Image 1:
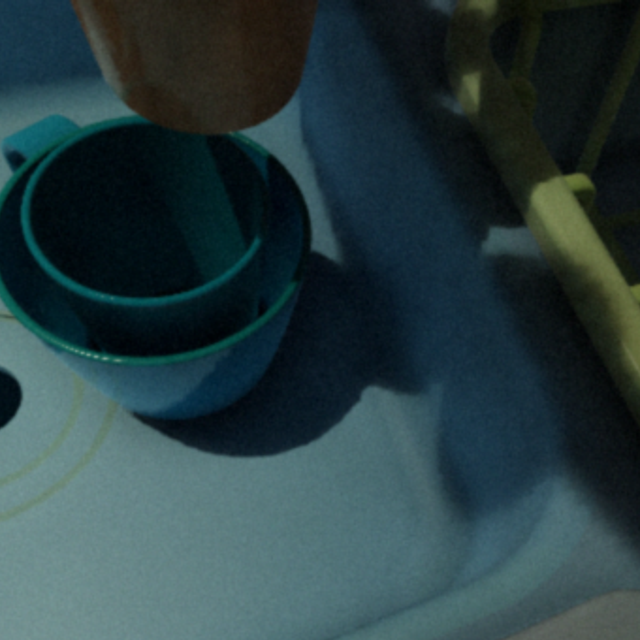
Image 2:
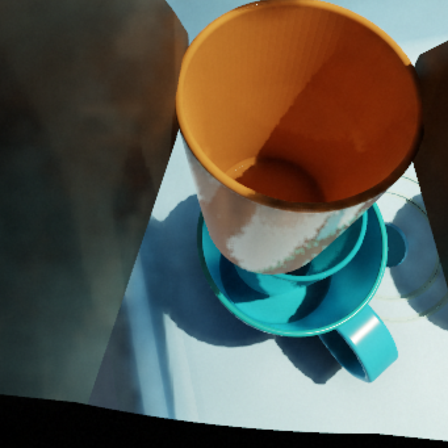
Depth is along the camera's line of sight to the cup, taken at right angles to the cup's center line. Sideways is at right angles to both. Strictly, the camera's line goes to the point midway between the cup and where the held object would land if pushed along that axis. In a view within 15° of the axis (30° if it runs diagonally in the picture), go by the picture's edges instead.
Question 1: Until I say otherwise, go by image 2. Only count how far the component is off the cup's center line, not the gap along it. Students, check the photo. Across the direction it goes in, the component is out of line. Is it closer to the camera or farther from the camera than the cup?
Closer
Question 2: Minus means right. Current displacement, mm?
6 mm
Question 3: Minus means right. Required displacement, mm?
-6 mm
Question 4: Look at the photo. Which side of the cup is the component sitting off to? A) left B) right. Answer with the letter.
A
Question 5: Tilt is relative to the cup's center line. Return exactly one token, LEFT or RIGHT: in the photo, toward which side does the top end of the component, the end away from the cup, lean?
LEFT
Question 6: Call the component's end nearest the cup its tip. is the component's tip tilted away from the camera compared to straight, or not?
no
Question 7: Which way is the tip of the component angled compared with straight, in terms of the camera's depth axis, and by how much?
Toward the camera, 3°
